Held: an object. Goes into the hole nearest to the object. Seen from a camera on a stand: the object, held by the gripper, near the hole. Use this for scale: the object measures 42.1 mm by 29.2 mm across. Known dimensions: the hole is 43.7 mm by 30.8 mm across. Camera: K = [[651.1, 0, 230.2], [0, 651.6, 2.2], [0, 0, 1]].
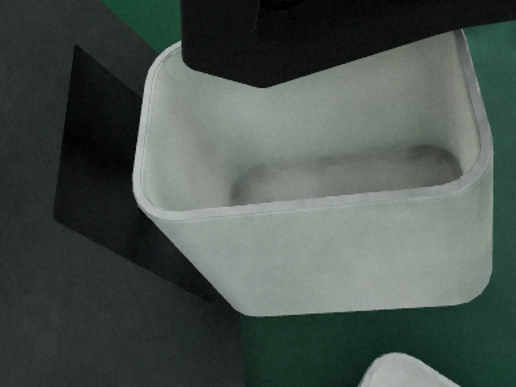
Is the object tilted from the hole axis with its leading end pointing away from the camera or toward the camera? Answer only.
Toward

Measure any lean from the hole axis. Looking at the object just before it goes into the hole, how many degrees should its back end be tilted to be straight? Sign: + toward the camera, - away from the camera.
+8°

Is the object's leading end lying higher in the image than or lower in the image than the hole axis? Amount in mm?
Lower, 4 mm

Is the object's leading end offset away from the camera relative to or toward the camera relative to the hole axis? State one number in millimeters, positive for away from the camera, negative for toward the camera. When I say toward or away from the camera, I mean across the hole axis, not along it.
-3

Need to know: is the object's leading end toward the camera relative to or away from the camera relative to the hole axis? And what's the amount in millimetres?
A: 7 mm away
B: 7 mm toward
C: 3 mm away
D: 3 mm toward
D

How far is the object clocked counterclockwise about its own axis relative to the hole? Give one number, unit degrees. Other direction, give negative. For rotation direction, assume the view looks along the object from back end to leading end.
0

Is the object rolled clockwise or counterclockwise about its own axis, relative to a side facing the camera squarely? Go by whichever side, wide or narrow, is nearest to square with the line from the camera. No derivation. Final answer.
Clockwise
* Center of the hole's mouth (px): [148, 179]
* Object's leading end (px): [186, 189]
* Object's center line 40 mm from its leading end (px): [440, 162]
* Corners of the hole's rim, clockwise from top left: [74, 43], [210, 154], [217, 307], [51, 219]
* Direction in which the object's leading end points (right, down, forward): [-0.96, 0.17, 0.23]
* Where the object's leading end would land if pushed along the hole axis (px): [146, 203]
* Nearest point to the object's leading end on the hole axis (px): [187, 165]
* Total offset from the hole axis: 5 mm
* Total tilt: 14 deg
